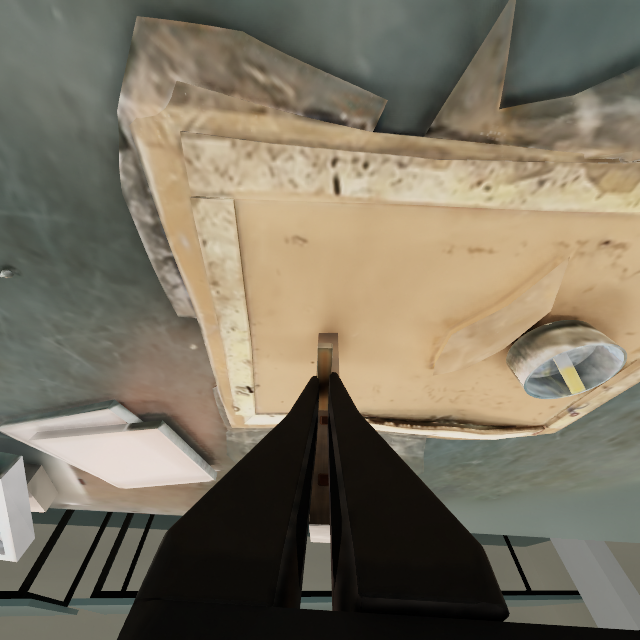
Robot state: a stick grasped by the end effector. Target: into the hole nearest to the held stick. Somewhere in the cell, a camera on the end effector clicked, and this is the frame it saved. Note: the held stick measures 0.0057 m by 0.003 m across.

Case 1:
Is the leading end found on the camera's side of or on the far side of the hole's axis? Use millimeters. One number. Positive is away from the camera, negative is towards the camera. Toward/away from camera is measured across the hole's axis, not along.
4.7

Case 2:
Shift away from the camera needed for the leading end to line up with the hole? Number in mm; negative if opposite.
-4.7

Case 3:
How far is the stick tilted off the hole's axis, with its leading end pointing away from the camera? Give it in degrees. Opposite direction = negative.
1.1

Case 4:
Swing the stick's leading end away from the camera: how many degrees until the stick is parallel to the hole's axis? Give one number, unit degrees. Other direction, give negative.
-1.1

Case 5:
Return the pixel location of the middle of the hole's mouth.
x=327, y=420

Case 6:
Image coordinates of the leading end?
x=323, y=407

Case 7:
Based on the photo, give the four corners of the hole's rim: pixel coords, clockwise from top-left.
x=321, y=416, x=334, y=416, x=334, y=424, x=321, y=423

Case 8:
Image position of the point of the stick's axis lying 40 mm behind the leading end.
x=325, y=351

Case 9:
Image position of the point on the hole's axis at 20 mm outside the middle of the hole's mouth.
x=328, y=395

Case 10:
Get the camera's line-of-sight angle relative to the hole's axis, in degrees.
28.8°

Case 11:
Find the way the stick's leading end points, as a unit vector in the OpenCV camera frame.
[-0.01, 0.75, 0.66]

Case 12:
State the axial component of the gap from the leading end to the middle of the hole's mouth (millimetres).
2.7 mm

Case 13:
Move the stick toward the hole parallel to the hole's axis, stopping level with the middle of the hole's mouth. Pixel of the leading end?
x=323, y=411

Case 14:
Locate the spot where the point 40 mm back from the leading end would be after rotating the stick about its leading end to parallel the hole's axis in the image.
x=323, y=350
